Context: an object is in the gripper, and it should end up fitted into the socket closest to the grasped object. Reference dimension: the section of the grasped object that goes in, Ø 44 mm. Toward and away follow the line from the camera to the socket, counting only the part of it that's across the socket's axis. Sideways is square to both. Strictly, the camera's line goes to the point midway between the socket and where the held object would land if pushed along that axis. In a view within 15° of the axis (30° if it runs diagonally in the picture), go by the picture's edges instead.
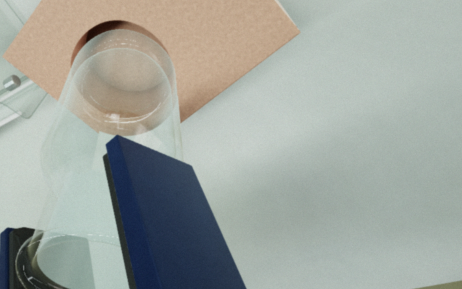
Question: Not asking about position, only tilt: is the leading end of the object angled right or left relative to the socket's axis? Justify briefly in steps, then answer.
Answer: Leading end at [123, 78]
50 mm back along its center line: [111, 159]
If it were straight, that would be at [96, 152]
The difference has a component of 17.3 px right
At about 3.25 px/mm, that's 17.3 / 3.25 = 5.3 mm
Its tail end leans asin(5.3 / 50) = 6° that way, so its leading end points left
Final answer: Left

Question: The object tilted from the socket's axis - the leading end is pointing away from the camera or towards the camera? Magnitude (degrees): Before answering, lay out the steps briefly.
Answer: Leading end at [123, 78]
50 mm back along its center line: [111, 159]
If it were straight, that would be at [96, 152]
The difference has a component of 1.6 px away from the camera
At about 2.43 px/mm, that's 1.6 / 2.43 = 0.7 mm
Its tail end leans asin(0.7 / 50) = 1° that way, so its leading end points towards the camera
Final answer: Towards, 1 degree

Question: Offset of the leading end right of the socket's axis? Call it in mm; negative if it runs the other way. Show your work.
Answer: Leading end at [123, 78], socket at [121, 73]
Gap along the axis ≈ 4.4 mm
Pushed straight in, it lands at [125, 74]
Its miss has a component of 4.2 px right
Scale that way ≈ 2.32 px/mm
Offset = 4.2 / 2.32 = 1.8 mm
Final answer: 1.8

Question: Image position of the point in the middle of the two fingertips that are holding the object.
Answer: [93, 204]

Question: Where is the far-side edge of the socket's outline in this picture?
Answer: [105, 113]
